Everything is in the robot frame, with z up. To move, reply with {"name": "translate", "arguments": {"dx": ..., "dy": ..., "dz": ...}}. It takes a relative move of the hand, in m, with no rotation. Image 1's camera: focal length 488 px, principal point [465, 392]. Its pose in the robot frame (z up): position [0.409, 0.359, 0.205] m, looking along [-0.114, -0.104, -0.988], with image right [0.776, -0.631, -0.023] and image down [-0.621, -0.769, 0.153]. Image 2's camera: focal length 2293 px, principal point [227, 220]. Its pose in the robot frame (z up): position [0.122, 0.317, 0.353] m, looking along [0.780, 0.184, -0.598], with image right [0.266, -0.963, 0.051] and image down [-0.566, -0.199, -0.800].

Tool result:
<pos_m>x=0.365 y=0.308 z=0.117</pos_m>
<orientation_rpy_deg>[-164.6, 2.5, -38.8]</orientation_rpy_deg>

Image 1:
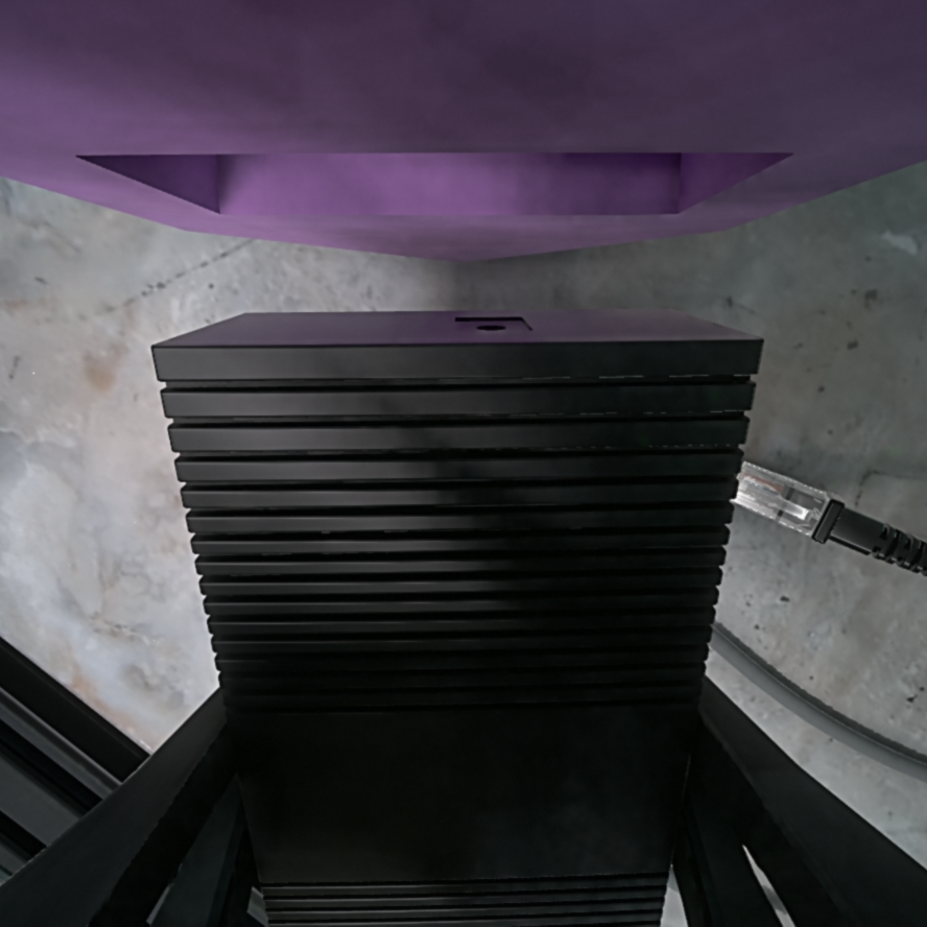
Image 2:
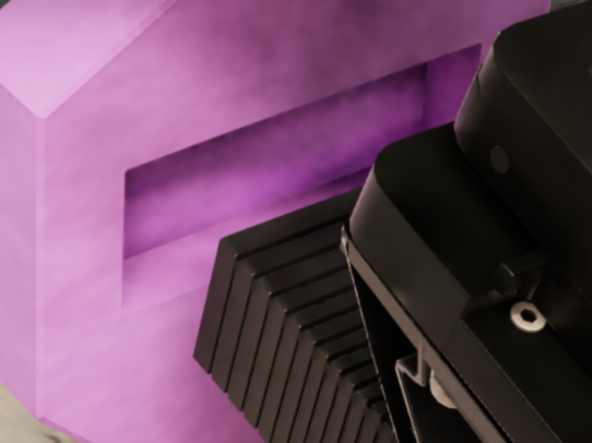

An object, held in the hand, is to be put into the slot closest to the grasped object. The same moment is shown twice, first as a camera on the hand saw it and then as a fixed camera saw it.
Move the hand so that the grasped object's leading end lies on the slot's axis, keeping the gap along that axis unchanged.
{"name": "translate", "arguments": {"dx": -0.002, "dy": 0.002, "dz": 0.002}}
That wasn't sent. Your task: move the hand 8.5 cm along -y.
{"name": "translate", "arguments": {"dx": 0.000, "dy": -0.085, "dz": 0.000}}
